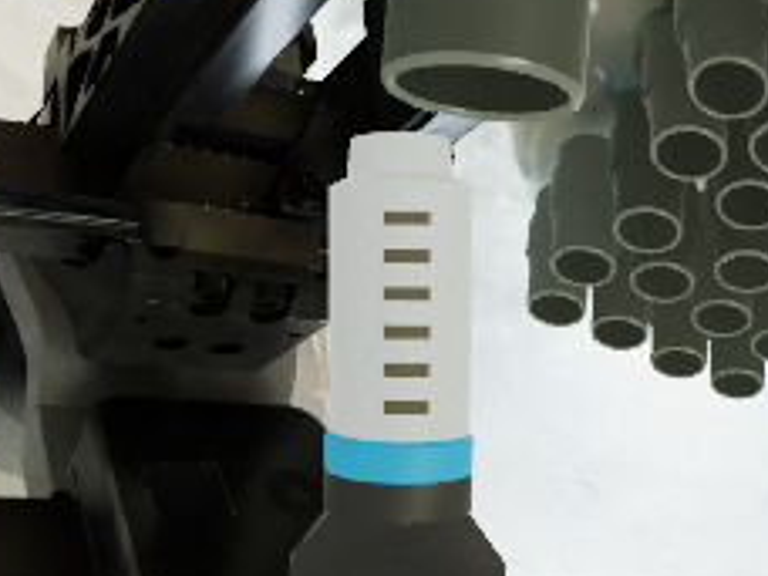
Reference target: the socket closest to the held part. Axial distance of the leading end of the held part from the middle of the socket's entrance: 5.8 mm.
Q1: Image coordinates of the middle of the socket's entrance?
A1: (481, 94)

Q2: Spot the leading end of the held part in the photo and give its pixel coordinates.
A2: (400, 139)

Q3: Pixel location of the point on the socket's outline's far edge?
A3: (476, 117)

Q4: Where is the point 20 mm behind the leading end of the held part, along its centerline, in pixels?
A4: (400, 333)

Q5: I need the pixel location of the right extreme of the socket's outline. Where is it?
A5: (571, 106)

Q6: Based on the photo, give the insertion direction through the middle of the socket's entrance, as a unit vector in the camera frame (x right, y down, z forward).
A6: [0.10, -0.98, -0.15]

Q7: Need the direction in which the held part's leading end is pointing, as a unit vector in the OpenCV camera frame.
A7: [-0.01, -0.98, -0.22]

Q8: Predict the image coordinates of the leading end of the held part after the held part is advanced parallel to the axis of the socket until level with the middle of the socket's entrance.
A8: (405, 86)

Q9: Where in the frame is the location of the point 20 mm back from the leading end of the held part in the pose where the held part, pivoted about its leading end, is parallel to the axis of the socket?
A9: (381, 332)

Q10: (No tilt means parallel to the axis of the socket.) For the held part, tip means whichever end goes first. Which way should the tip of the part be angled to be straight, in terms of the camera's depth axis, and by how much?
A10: Away from the camera, 5°

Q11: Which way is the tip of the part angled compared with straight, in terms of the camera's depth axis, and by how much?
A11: Toward the camera, 5°

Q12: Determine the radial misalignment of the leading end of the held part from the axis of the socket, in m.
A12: 0.0079 m
